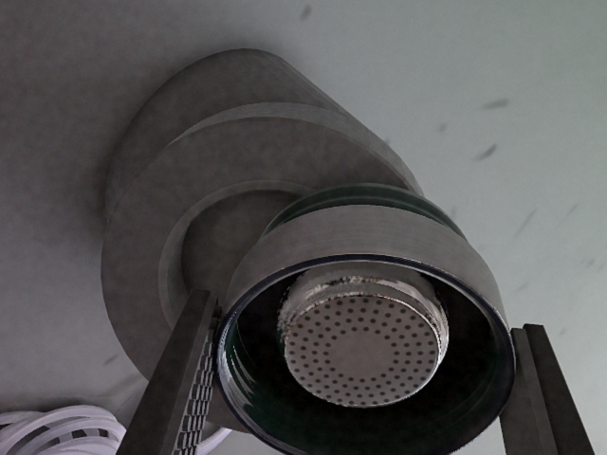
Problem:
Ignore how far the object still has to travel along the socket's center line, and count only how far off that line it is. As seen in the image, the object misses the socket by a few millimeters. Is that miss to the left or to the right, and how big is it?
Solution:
To the right, 24.8 mm
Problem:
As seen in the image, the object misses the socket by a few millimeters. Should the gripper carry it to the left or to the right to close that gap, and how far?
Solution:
To the left, 24.8 mm
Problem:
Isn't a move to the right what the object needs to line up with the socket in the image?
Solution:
No
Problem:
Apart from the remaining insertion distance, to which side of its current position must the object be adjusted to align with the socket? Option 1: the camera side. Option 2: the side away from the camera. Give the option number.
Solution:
2
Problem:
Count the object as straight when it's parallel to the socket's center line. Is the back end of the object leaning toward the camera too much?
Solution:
No
